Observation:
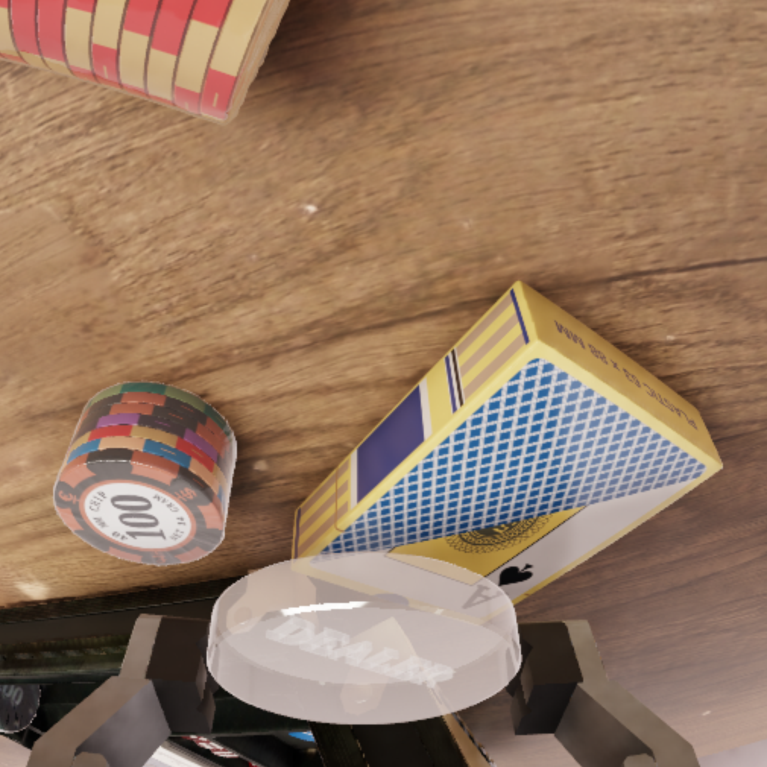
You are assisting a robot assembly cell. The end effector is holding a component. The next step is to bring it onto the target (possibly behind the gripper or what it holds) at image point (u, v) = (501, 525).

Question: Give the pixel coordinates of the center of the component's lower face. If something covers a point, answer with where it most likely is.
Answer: [363, 631]

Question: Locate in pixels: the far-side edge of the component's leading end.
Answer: [381, 684]

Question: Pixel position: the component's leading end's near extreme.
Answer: [337, 550]

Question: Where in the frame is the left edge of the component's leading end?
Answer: [220, 637]

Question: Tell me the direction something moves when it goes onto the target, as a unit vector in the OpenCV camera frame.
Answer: [-0.03, -0.74, 0.67]

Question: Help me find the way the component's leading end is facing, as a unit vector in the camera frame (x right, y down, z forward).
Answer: [-0.03, -0.74, 0.67]

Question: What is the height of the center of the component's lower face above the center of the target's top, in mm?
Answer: 29.6 mm

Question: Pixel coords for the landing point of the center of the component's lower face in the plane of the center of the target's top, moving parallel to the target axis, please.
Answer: [362, 512]

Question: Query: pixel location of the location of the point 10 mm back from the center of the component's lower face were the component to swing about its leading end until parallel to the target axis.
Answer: [364, 677]

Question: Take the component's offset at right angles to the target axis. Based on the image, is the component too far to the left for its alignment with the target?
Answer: Yes

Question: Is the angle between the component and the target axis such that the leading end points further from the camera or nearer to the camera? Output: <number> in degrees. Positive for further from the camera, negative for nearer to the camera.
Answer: 0

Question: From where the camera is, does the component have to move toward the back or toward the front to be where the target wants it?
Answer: back

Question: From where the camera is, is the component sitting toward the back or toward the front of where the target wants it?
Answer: front
